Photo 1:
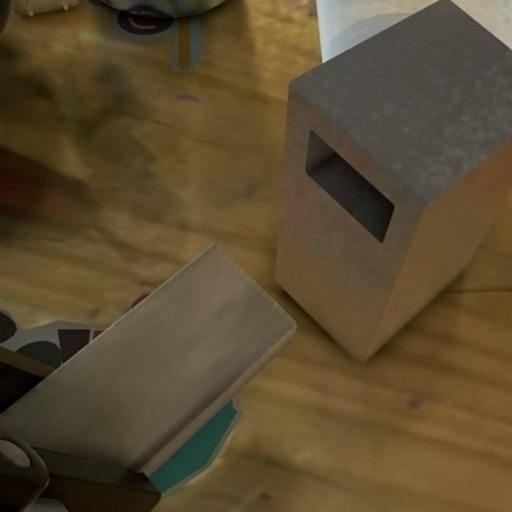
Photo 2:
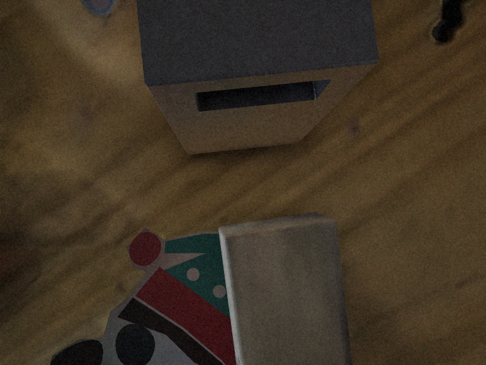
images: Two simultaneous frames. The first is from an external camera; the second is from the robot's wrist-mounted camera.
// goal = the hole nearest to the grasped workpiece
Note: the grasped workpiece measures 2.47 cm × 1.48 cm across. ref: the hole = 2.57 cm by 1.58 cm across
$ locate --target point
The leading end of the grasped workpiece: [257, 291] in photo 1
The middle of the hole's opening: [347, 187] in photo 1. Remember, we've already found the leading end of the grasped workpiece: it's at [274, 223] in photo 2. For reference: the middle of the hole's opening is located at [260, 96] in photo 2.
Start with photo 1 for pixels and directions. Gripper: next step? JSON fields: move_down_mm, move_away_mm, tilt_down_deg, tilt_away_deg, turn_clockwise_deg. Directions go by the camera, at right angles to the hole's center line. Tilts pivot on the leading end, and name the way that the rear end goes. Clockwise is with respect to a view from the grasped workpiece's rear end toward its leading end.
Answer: {"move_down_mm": -6.8, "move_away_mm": -13.2, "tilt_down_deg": -5, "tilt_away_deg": -8, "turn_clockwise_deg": -6}
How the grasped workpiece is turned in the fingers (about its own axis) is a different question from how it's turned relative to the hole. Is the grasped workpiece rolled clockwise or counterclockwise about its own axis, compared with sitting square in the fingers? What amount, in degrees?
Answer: 16° clockwise
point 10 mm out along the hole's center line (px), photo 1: [313, 211]
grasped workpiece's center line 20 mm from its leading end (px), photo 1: [182, 357]
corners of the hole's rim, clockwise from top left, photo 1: [310, 128], [395, 205], [382, 244], [304, 172]
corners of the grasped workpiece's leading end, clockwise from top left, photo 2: [217, 226], [316, 211], [337, 220], [225, 238]
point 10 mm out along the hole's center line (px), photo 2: [266, 146]
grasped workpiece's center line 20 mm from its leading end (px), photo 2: [285, 308]
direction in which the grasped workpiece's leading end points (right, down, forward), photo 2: [-0.13, -0.99, -0.10]
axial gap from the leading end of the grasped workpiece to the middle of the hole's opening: 25.7 mm
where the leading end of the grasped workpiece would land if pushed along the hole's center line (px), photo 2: [261, 111]
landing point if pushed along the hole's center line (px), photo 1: [343, 227]
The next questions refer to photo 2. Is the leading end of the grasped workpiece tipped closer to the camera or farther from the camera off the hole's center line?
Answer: closer
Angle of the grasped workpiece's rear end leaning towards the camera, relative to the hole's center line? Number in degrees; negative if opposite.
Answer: -9
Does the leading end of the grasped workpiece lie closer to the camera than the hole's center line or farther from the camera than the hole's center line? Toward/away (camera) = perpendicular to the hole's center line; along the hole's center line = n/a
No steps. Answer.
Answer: farther
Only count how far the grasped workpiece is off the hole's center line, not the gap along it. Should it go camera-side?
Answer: Yes.
